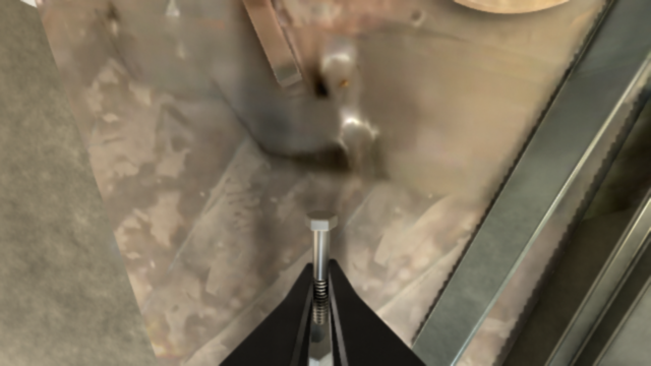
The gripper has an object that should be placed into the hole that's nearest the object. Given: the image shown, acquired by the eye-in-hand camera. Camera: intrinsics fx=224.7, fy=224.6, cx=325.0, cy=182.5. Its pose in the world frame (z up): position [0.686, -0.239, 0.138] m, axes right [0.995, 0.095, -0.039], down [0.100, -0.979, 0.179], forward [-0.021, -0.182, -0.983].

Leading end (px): (321, 319)
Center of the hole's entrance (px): (314, 333)
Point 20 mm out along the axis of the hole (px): (318, 298)
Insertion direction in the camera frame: [-0.09, 0.98, 0.18]
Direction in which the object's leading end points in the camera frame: [0.00, 0.98, 0.19]
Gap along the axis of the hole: 8.3 mm
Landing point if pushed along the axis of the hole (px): (319, 333)
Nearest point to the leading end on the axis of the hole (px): (316, 319)
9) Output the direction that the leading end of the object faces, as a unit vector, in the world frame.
[0.09, -1.00, -0.01]
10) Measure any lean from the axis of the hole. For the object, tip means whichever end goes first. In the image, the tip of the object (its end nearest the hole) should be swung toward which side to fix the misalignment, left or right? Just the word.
left
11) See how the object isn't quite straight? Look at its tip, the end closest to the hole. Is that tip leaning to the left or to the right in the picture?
Right
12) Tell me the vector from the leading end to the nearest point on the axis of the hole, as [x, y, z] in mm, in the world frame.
[-2.4, 0.0, 0.3]
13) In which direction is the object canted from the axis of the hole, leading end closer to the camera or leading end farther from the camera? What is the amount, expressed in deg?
Farther, 1 degree
